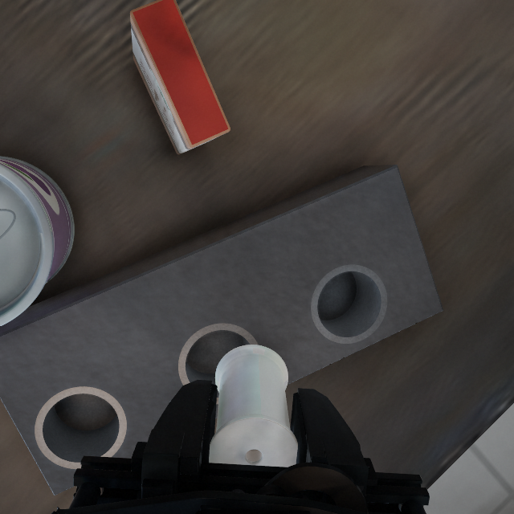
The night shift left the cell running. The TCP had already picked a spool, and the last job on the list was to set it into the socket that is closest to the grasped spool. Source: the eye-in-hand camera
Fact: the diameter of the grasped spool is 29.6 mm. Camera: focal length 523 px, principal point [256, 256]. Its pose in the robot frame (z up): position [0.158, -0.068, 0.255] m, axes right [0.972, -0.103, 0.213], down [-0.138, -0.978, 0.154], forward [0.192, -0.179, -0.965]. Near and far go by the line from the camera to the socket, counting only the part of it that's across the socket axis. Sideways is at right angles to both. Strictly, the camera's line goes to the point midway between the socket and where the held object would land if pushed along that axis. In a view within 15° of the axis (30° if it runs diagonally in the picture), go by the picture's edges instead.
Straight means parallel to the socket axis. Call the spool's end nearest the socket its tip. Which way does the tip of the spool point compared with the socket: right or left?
Right
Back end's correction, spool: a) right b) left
a
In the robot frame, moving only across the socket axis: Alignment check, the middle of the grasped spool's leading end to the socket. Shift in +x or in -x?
-x
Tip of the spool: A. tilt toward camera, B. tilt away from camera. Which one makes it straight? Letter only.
B
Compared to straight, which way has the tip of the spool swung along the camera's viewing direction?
Toward the camera
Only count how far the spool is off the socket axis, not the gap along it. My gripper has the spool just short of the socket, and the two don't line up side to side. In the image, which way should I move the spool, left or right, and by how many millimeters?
Left, 9 mm
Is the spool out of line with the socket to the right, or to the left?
right
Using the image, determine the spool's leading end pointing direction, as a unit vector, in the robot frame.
[0.20, 0.15, -0.97]
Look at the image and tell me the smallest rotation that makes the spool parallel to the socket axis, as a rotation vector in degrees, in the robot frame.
[-8, 12, 0]
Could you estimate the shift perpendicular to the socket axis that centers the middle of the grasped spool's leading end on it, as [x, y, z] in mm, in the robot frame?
[-10.0, 0.3, 0.0]
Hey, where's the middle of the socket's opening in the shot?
[220, 364]
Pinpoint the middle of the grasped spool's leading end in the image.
[251, 376]
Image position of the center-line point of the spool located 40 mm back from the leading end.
[253, 440]
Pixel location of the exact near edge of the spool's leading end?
[237, 346]
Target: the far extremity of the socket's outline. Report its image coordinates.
[234, 393]
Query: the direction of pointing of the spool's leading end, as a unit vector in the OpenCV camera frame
[-0.03, -0.32, 0.95]
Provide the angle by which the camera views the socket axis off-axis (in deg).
22°
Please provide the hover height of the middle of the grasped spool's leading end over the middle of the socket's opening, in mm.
19 mm
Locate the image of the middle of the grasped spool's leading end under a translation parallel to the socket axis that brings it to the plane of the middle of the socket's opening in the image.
[243, 360]
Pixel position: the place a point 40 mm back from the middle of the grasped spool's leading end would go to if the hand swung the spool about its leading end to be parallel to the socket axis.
[275, 421]
